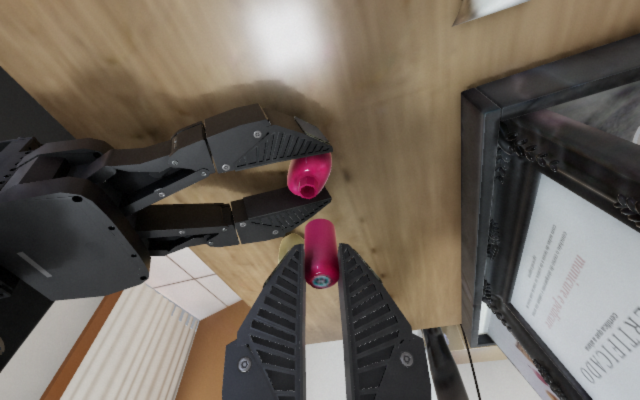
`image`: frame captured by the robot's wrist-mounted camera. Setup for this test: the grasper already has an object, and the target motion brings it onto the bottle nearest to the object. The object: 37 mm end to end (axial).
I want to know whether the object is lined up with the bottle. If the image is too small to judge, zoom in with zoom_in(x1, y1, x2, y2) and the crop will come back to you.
zoom_in(250, 160, 410, 320)
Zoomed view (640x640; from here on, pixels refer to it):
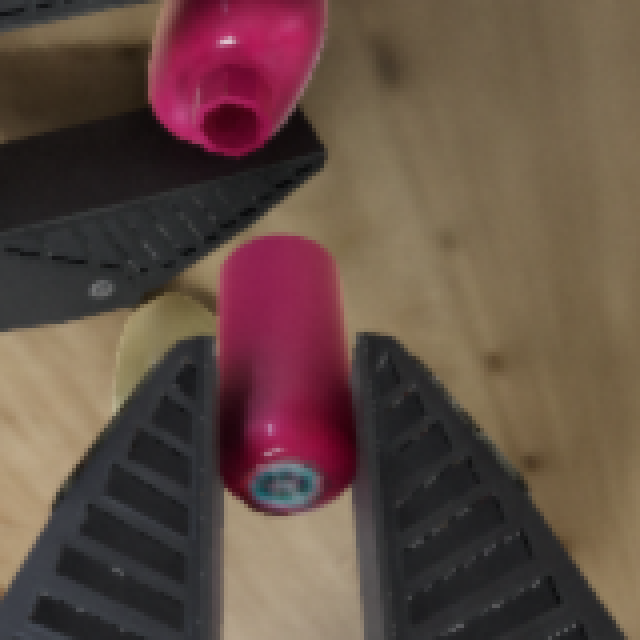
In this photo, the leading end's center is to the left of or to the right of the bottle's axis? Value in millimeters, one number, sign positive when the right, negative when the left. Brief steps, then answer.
Leading end at (279, 278), bottle at (231, 126)
Gap along the axis ≈ 33.0 mm
Pushed straight on, it lands at (277, 132)
Its miss has a component of 46.1 px to the right
Scale that way ≈ 5.91 px/mm
Offset = 46.1 / 5.91 = 7.8 mm
So: 7.8
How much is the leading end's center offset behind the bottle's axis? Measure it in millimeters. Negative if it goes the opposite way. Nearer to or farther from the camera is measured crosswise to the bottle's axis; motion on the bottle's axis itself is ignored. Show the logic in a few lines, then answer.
Leading end at (279, 278), bottle at (231, 126)
Gap along the axis ≈ 33.0 mm
Pushed straight on, it lands at (277, 132)
Its miss has a component of 5.5 px away from the viewer
Scale that way ≈ 4.51 px/mm
Offset = 5.5 / 4.51 = 1.2 mm
So: 1.2
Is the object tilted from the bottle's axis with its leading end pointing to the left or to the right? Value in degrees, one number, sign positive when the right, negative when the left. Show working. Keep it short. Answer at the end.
Leading end at (279, 278)
30 mm back along its center line: (287, 441)
If it were straight, that would be at (281, 457)
The difference has a component of 4.8 px to the right
At about 8.0 px/mm, that's 4.8 / 8.0 = 0.6 mm
Its back end leans asin(0.6 / 30) = 1° that way, so its leading end points to the left
So: -1
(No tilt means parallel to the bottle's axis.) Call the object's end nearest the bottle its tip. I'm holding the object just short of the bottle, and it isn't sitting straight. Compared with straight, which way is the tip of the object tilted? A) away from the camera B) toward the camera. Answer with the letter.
A
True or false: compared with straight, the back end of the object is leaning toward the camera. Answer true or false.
true
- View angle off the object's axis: 42°
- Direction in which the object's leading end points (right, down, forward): [-0.03, -0.58, 0.81]
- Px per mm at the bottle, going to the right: 5.9
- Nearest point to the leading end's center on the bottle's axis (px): (226, 272)
